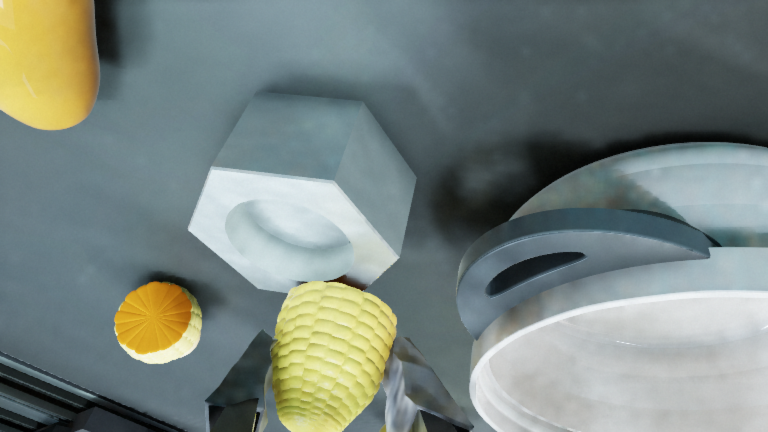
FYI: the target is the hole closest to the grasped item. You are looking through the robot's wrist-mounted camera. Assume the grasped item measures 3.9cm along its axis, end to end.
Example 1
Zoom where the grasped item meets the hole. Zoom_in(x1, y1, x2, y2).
zoom_in(140, 92, 480, 432)
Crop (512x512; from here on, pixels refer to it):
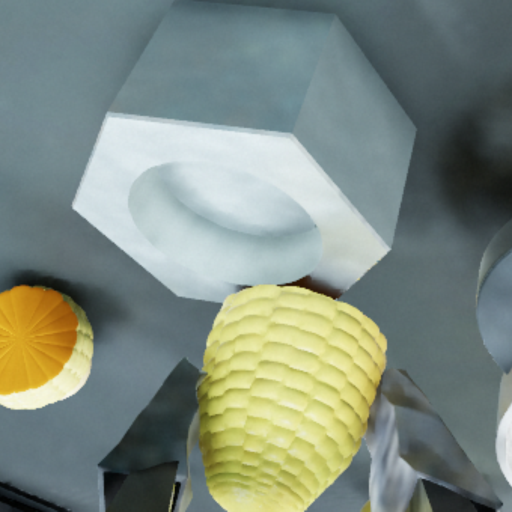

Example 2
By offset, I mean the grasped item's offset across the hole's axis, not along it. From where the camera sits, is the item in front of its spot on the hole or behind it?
behind

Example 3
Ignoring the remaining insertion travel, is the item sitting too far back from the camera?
Yes.

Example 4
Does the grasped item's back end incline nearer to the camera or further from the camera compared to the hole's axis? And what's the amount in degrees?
0°

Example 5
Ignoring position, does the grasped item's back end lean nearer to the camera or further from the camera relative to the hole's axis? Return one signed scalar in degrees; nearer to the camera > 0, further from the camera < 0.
0

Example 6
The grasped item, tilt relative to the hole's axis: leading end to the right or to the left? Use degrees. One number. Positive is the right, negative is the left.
0
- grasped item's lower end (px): (303, 331)
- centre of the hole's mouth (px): (225, 229)
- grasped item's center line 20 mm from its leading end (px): (279, 419)
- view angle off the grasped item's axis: 62°
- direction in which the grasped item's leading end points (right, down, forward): [0.19, -0.75, 0.64]
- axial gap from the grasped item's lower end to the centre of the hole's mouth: 3.9 mm
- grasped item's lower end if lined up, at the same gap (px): (218, 245)
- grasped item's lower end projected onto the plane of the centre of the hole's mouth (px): (307, 316)
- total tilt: 1°
